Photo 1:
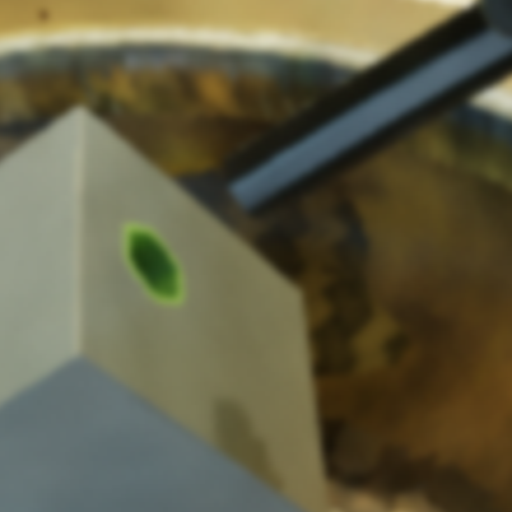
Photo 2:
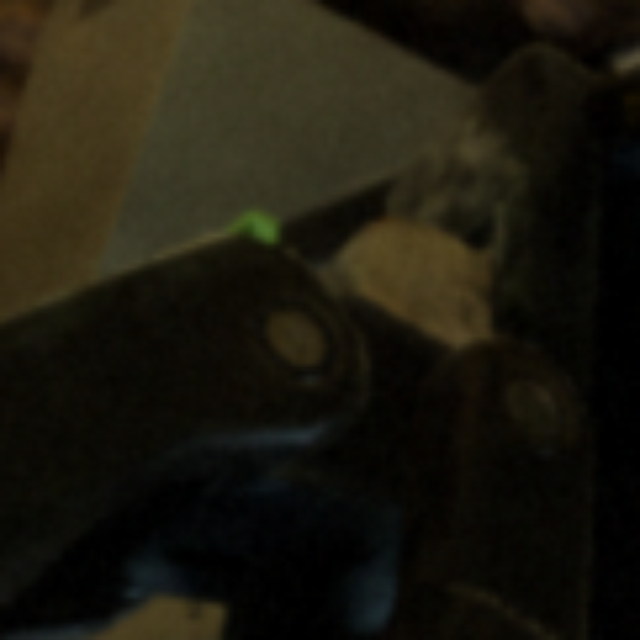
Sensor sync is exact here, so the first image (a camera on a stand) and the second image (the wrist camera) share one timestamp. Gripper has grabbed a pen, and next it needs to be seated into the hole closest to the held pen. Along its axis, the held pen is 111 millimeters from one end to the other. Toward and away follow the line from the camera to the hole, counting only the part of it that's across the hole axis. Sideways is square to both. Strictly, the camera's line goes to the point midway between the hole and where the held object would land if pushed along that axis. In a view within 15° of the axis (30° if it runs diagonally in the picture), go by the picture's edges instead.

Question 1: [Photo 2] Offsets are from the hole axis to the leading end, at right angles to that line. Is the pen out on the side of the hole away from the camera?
No

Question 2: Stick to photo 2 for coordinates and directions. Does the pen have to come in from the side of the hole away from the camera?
No

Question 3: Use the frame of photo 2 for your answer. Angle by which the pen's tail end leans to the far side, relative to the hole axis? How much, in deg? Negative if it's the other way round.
-1

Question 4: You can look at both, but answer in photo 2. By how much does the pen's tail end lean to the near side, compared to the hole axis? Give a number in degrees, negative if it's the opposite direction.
+1

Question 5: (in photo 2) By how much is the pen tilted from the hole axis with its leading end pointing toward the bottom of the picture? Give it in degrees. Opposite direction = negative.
+1
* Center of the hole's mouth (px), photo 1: (154, 264)
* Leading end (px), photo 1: (246, 189)
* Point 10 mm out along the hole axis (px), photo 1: (226, 219)
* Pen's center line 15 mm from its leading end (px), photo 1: (364, 116)
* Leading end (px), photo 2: (312, 244)
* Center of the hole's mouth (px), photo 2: (261, 261)
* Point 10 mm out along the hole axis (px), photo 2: (307, 245)
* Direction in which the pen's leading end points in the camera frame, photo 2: [-0.45, 0.22, 0.86]
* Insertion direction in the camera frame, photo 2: [-0.48, 0.21, 0.85]
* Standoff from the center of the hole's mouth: 0.0137 m
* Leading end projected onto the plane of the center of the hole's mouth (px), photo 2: (249, 266)
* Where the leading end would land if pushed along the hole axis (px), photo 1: (147, 251)
